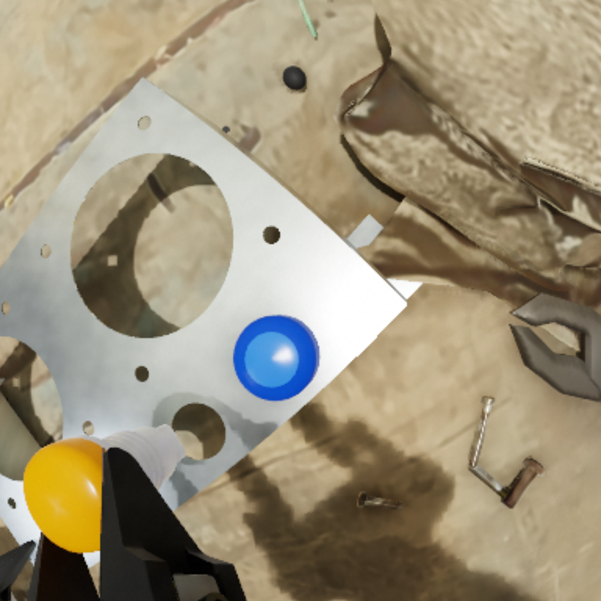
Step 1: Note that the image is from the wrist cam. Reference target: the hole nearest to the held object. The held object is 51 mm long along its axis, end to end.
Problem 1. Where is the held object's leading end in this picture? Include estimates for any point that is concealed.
[163, 446]
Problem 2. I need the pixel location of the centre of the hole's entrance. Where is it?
[197, 431]
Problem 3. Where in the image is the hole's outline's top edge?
[198, 402]
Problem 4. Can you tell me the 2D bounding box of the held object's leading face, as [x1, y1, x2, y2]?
[138, 421, 189, 471]
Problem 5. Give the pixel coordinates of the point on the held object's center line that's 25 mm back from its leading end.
[120, 472]
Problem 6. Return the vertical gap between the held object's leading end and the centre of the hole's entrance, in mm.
25 mm
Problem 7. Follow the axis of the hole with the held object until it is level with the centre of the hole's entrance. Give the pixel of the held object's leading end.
[195, 428]
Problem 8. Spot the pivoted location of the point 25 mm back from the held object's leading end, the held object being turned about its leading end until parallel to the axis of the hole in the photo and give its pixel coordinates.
[119, 470]
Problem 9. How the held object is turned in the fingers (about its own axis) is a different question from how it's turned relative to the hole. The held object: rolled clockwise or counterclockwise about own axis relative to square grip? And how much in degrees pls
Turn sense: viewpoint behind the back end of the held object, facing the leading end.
Clockwise, 14°
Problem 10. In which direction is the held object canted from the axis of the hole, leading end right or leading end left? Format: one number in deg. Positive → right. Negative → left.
0
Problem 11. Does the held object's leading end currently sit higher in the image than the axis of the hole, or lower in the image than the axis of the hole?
Higher
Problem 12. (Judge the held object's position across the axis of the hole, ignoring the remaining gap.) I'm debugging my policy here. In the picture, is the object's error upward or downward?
Upward
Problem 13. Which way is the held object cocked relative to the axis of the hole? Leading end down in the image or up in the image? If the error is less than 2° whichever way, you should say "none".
none
